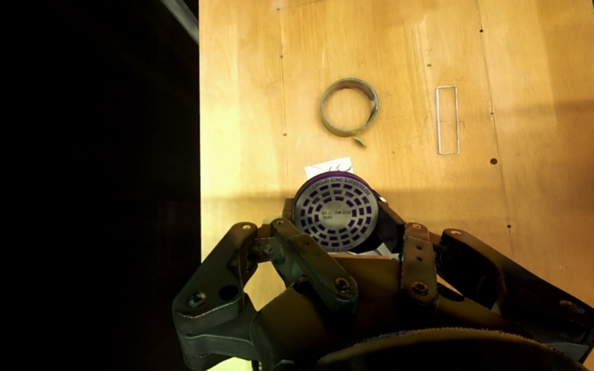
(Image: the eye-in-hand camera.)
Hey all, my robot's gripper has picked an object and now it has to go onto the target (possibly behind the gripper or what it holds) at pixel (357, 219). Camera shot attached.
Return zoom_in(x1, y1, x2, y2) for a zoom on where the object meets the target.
zoom_in(260, 120, 490, 350)
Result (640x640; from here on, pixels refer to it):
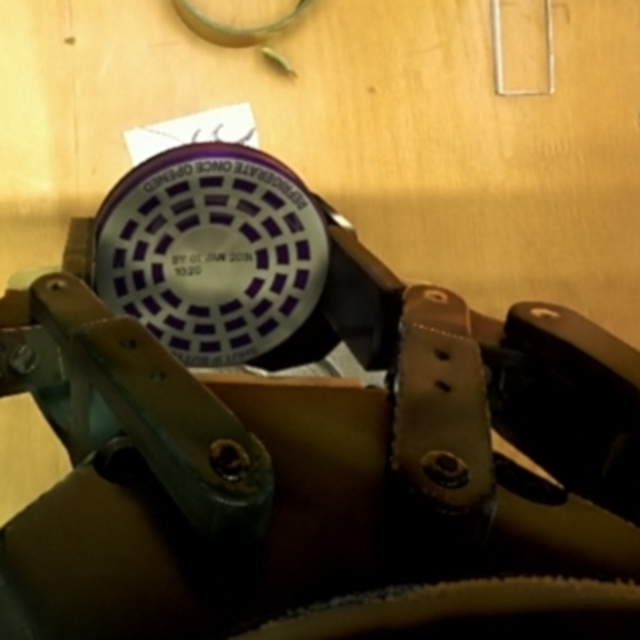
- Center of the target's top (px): (270, 275)
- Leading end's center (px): (205, 253)
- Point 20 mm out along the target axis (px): (280, 281)
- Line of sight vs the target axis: 9°

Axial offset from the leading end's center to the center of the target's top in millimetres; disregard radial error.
Hard to tell from nearly end-on: roughly 7 to 27 mm. A look from the side would help.
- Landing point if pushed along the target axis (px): (202, 250)
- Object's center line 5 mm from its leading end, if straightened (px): (205, 254)

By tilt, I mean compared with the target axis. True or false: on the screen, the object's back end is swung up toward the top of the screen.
False

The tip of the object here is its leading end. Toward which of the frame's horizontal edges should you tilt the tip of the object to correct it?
Toward the bottom edge

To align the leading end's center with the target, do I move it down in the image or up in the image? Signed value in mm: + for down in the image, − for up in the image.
7.9

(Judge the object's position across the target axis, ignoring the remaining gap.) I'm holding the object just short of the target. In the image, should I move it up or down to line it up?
down

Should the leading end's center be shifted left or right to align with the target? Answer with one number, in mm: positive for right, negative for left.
21.0

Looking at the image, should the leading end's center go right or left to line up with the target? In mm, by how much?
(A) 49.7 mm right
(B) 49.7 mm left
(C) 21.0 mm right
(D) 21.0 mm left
C
